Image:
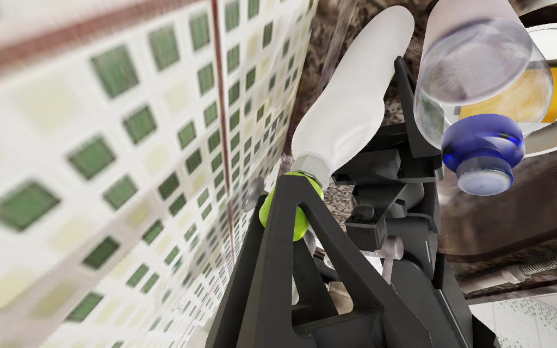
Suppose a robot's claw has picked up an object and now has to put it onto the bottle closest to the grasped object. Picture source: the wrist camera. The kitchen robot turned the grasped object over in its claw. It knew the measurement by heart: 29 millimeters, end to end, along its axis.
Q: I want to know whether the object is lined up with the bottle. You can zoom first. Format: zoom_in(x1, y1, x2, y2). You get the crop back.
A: zoom_in(260, 140, 360, 240)
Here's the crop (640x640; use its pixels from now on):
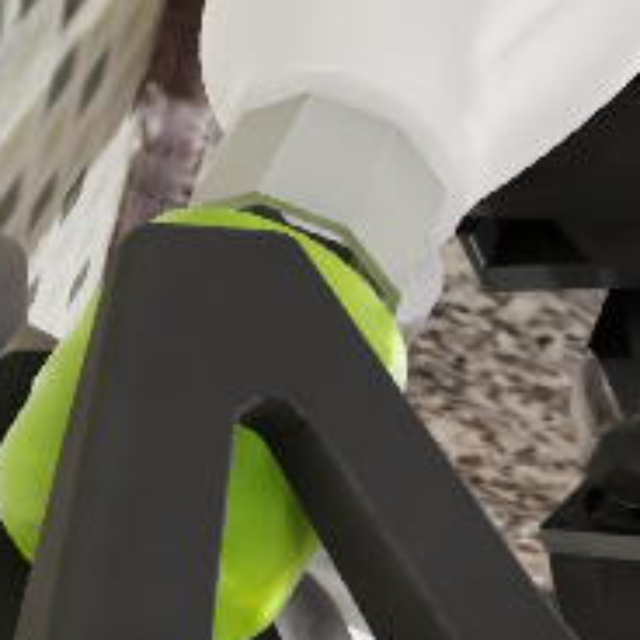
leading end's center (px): (266, 316)
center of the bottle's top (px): (284, 279)
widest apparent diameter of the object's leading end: 308 px
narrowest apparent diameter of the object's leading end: 175 px
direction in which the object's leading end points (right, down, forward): [0.49, -0.66, 0.57]
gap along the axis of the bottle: 3.1 mm
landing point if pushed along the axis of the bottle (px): (279, 289)
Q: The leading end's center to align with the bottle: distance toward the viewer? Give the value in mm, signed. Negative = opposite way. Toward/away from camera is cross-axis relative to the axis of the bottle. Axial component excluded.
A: 1.7
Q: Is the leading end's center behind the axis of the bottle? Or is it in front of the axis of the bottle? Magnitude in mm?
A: 1.7 mm behind
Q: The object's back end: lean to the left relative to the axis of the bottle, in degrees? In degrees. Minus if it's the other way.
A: 4
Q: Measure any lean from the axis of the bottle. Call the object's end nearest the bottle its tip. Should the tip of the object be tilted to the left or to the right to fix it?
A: The tip should be tilted to the left.
